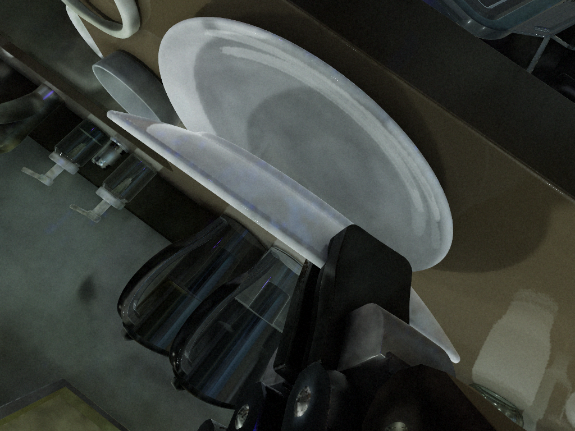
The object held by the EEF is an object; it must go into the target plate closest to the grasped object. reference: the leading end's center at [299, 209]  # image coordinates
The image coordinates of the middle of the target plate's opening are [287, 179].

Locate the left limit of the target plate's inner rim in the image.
[166, 87]

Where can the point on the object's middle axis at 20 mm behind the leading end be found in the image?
[278, 237]

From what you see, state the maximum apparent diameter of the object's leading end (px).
257 px

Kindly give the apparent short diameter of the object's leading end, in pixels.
32 px

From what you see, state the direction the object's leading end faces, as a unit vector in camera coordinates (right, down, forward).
[0.58, -0.81, 0.08]

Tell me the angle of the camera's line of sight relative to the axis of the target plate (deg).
69°

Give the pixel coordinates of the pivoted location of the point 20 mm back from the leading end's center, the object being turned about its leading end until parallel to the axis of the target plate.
[278, 236]

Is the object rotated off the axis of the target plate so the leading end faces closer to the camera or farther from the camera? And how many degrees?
Closer, 11°

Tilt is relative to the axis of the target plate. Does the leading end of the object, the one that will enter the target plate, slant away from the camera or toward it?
toward

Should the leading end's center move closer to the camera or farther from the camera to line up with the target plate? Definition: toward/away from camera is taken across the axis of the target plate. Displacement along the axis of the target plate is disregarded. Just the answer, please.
Farther

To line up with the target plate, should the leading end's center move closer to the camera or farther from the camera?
Farther

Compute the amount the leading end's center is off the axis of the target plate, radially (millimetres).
24.3 mm
